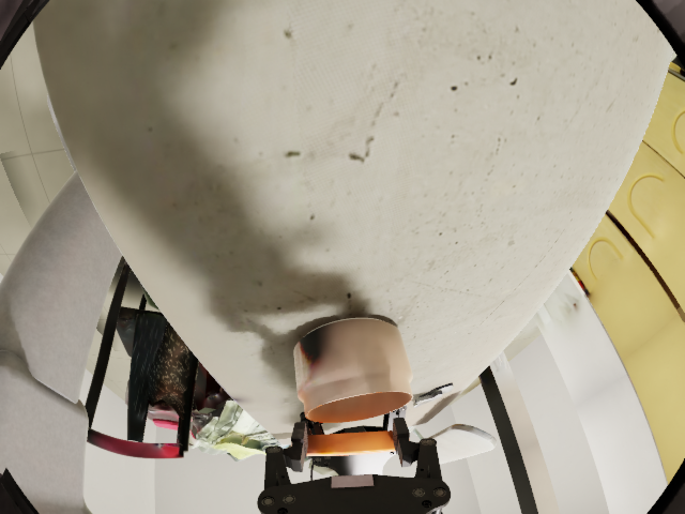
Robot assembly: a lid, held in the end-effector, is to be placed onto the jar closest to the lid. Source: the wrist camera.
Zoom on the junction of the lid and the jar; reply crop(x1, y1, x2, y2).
crop(250, 294, 470, 514)
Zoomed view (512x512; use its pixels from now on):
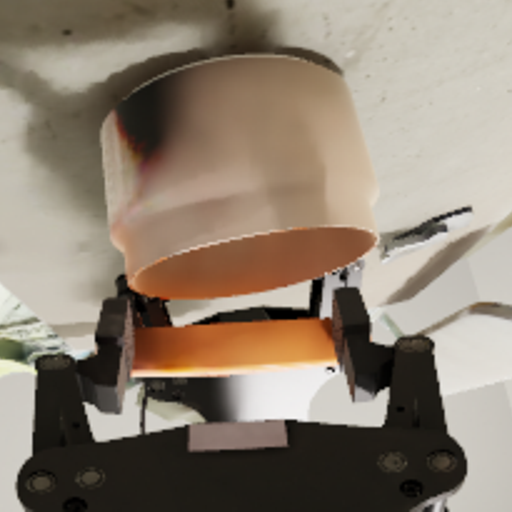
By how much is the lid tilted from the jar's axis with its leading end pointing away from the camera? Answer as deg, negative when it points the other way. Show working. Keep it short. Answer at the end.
If it were straight, the lid would be seen about 81° from end-on
It's seen about 86° from end-on
Its tail end leans 86 - 81 = 5° further from the camera, so its leading end points nearer to the camera
So: -5
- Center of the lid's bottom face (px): [232, 333]
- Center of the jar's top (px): [255, 268]
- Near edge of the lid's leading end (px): [225, 323]
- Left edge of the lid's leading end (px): [98, 336]
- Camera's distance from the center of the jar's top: 24.2 cm
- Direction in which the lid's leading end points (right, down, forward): [-0.05, -0.79, 0.61]
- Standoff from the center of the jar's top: 18.8 mm
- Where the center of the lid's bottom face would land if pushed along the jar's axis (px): [223, 281]
